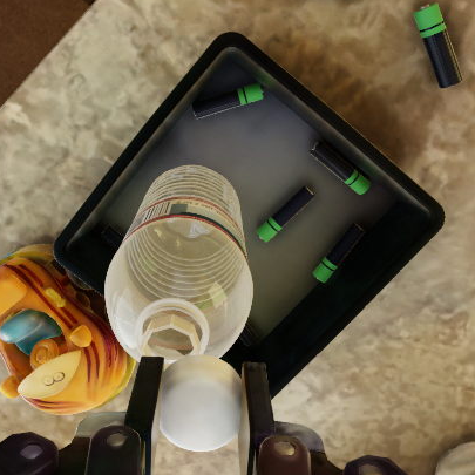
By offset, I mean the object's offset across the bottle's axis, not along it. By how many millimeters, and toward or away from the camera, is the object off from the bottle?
4 mm toward the camera.
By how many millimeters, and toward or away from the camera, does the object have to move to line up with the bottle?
4 mm away from the camera.
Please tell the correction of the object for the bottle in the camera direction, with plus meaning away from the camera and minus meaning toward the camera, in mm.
+4 mm
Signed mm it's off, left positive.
-12 mm
